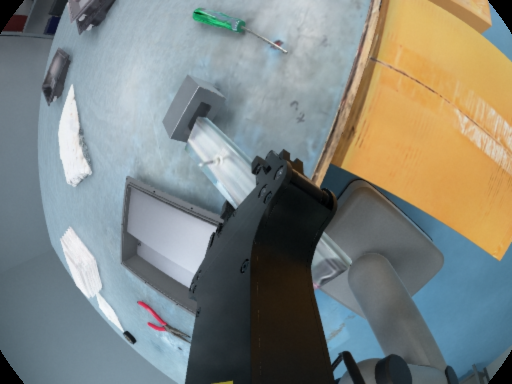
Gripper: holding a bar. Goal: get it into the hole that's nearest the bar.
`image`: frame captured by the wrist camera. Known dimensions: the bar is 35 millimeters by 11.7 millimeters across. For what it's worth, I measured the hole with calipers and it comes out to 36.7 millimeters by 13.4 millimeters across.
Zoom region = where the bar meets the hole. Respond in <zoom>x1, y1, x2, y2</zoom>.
<zoom>130, 60, 270, 200</zoom>
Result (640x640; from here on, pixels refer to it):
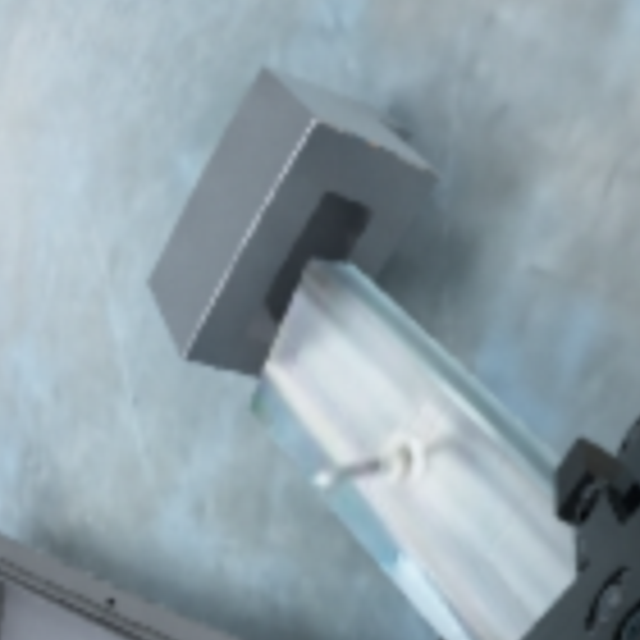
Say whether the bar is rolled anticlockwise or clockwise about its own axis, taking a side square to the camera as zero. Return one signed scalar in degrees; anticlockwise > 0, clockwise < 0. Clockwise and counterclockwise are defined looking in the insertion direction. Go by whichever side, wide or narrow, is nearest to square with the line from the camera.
+31
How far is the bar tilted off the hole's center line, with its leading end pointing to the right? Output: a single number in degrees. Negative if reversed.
-7
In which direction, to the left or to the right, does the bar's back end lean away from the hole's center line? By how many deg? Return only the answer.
Right, 7°
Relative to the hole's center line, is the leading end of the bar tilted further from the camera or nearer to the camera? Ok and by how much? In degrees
Nearer, 5°
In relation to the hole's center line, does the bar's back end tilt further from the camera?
Yes
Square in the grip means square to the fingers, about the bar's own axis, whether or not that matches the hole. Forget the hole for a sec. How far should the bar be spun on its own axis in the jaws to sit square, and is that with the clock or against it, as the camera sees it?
6 degrees with the clock
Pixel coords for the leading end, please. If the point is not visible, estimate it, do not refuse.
(297, 335)
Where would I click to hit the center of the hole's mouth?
(308, 272)
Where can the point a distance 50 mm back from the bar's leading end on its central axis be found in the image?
(434, 482)
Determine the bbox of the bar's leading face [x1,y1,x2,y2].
[244, 255, 354, 408]
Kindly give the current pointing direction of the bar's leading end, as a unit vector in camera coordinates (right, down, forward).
[-0.64, -0.66, 0.39]
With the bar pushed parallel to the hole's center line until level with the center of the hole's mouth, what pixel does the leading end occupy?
(275, 300)
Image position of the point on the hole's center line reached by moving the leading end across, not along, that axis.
(332, 306)
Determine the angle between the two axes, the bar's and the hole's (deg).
8°
